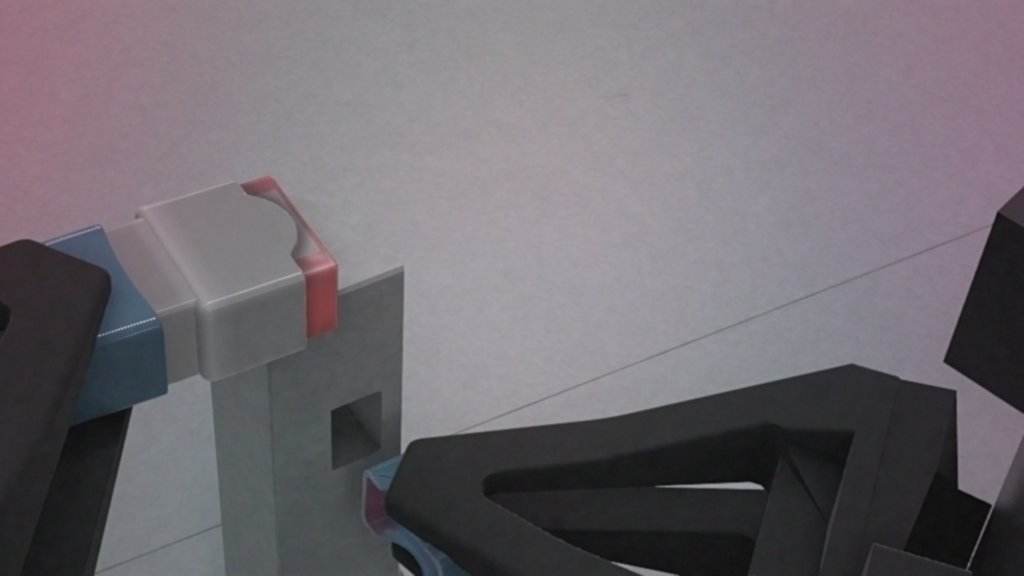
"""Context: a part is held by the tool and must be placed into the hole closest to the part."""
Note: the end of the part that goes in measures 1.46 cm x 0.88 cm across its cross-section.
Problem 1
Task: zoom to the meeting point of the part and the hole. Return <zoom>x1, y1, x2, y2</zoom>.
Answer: <zoom>270, 316, 530, 576</zoom>
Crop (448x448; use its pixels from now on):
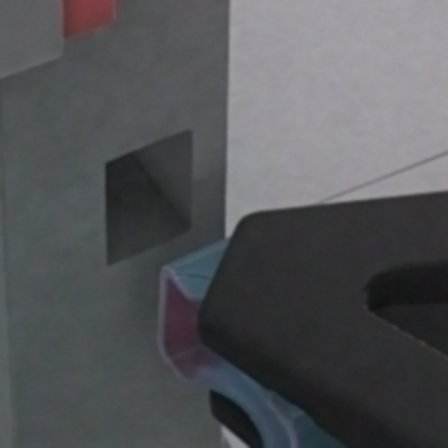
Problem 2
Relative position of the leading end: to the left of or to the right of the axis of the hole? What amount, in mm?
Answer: 1.6 mm left
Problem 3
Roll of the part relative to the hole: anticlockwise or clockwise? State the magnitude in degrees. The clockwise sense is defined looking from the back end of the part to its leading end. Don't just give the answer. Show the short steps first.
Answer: Across its leading end, its midline runs from [158, 305] to [232, 267]
Matched to the hole, that would run from [158, 305] to [232, 267]
So it's rolled about 0°
So: 0°
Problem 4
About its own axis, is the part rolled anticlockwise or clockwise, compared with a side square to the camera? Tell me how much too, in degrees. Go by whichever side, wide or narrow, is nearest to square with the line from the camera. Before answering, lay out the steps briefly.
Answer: Across its leading end, its midline runs from [158, 305] to [232, 267]
Square to the camera, that would run from [160, 315] to [229, 258]
So it's rolled about 24° clockwise
So: 24° clockwise
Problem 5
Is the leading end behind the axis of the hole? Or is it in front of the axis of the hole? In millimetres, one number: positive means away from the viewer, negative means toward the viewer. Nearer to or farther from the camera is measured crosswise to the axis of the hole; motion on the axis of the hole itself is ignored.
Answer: 0.7
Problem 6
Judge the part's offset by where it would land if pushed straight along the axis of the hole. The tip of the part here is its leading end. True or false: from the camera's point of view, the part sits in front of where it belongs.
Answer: False
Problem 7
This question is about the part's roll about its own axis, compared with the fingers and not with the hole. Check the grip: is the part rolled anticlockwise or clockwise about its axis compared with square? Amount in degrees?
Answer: 1° clockwise
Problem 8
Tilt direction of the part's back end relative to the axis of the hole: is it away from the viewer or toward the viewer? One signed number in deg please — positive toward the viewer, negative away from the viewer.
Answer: -5
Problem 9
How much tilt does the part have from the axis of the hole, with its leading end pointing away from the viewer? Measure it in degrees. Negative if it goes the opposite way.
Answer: -5
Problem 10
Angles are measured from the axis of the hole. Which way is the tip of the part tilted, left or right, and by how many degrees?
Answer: Left, 2 degrees
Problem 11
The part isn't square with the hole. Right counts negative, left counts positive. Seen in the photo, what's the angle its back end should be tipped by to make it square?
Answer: 2°
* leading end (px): [195, 286]
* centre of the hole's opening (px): [149, 197]
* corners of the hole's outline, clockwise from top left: [104, 162], [192, 126], [191, 231], [106, 267]
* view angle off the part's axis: 61°
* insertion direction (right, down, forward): [-0.53, -0.61, 0.59]
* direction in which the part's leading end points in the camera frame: [-0.59, -0.63, 0.51]
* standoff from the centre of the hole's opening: 11.4 mm
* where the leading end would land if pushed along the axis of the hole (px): [138, 210]
